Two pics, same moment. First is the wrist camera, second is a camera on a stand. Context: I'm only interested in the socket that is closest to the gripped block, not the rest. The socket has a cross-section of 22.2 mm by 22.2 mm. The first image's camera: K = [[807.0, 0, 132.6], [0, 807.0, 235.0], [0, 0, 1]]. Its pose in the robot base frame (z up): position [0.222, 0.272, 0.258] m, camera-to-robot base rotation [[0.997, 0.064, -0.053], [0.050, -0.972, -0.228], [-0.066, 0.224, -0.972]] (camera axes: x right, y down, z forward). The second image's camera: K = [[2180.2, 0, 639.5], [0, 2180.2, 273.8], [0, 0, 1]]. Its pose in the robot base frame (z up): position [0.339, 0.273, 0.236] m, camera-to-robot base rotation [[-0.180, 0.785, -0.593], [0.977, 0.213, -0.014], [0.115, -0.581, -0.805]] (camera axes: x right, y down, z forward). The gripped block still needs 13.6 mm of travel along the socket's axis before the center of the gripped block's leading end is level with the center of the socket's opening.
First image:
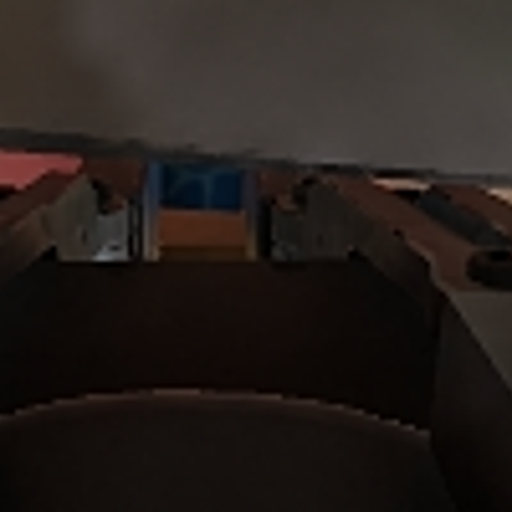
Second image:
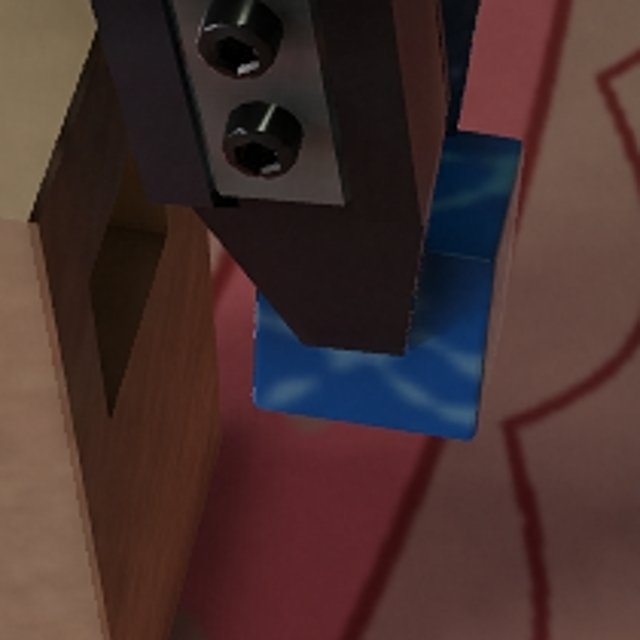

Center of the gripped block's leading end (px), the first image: (208, 202)
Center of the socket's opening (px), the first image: (206, 255)
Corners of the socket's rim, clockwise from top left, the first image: (160, 244), (250, 244), (257, 268), (156, 268)
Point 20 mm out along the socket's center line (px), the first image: (206, 171)
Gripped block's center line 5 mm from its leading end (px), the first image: (208, 180)
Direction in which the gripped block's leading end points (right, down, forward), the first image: [0.01, 0.97, 0.24]
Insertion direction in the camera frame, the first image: [0.02, 0.97, 0.22]
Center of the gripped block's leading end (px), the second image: (278, 254)
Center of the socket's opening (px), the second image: (131, 255)
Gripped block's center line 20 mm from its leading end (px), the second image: (501, 289)
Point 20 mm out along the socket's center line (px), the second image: (350, 290)
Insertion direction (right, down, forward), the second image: [-0.99, -0.16, -0.03]
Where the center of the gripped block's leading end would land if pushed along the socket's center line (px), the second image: (126, 230)
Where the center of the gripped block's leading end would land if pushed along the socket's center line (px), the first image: (208, 260)

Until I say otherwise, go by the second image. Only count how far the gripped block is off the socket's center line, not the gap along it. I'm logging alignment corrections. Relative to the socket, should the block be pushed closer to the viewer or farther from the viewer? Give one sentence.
It should be pushed farther from the viewer.

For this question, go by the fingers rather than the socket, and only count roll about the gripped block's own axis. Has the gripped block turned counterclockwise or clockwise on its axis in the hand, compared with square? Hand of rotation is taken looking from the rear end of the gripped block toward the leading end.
Clockwise

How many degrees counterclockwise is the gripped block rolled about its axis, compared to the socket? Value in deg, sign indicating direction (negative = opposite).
-18

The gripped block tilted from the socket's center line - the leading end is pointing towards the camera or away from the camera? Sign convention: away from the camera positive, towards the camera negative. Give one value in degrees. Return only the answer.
1

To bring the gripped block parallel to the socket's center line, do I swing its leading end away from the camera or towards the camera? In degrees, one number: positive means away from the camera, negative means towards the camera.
-1
